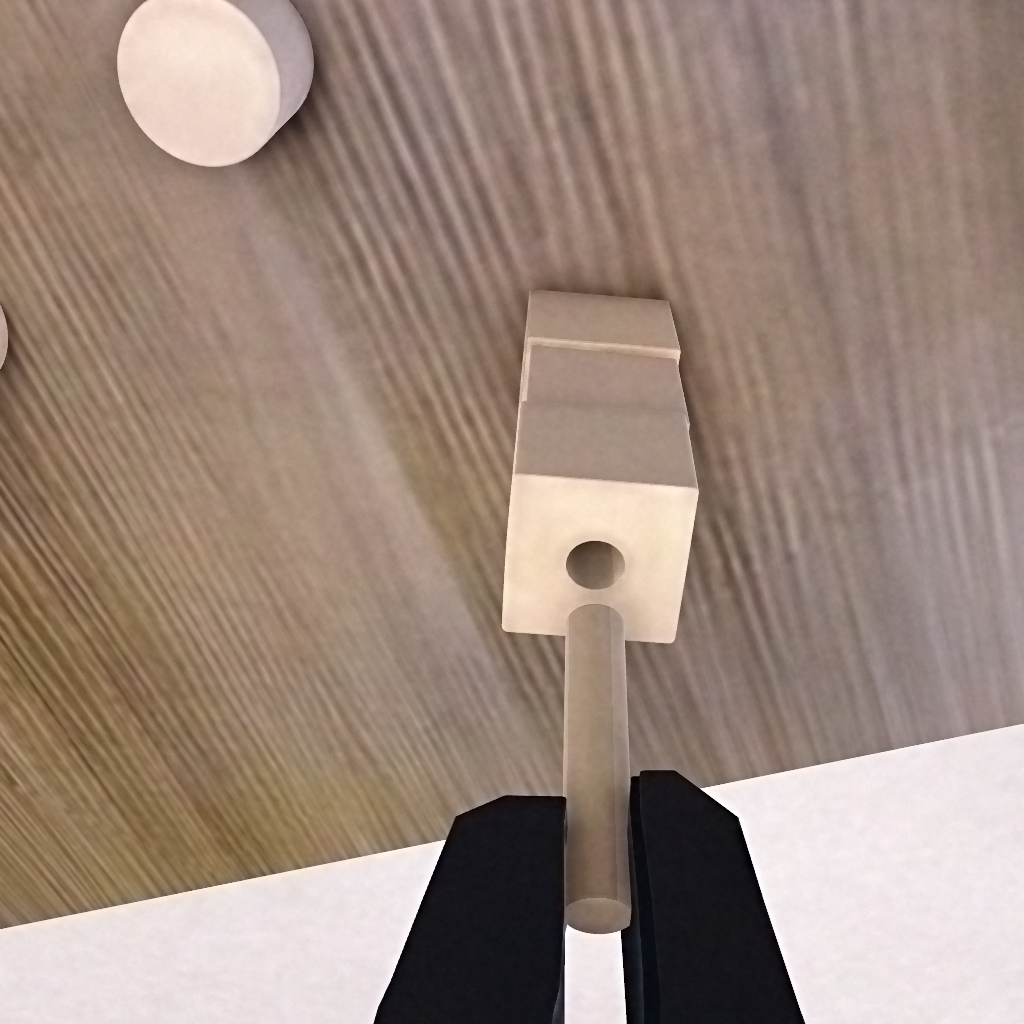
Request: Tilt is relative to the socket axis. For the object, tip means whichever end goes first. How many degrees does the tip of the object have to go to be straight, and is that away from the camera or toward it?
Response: 10°, away from the camera
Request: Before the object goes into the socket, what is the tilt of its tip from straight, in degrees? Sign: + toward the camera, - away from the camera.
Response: +10°
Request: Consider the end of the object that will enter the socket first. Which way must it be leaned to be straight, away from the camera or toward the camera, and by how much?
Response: Away from the camera, 10°
